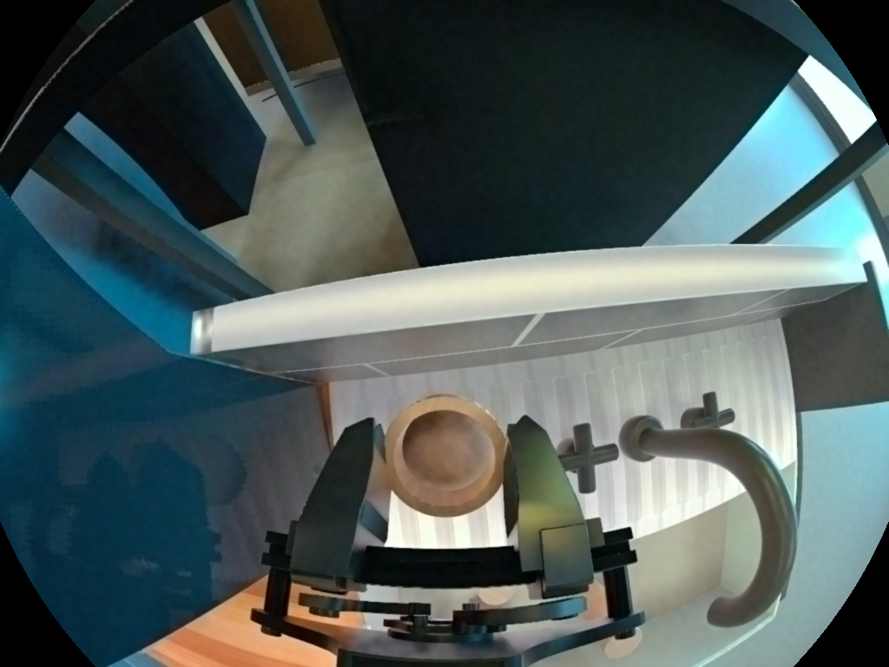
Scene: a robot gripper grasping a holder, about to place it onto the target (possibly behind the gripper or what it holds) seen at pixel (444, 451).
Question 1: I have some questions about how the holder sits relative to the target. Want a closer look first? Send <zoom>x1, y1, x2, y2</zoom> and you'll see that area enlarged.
<zoom>330, 350, 510, 530</zoom>
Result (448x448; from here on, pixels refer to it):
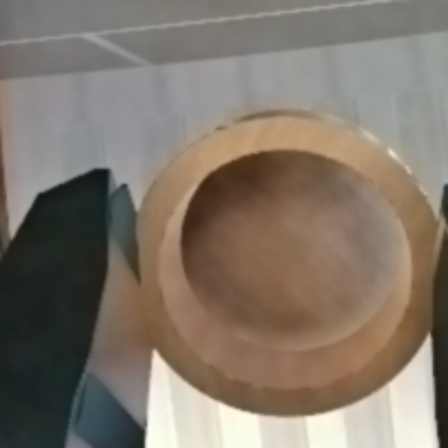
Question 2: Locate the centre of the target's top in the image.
(284, 253)
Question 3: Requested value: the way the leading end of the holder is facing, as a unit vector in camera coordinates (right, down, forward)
[0.05, 0.12, 0.99]
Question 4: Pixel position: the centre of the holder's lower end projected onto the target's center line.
(283, 257)
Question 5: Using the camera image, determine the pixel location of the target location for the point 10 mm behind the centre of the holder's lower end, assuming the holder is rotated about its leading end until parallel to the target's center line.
(287, 256)
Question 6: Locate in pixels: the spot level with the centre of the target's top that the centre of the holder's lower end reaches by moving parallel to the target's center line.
(291, 243)
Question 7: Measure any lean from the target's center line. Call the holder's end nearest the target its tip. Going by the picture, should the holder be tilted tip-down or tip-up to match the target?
tip-down
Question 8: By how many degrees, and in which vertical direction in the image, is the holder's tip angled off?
6° up
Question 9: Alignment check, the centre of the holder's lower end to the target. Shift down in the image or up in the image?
Down
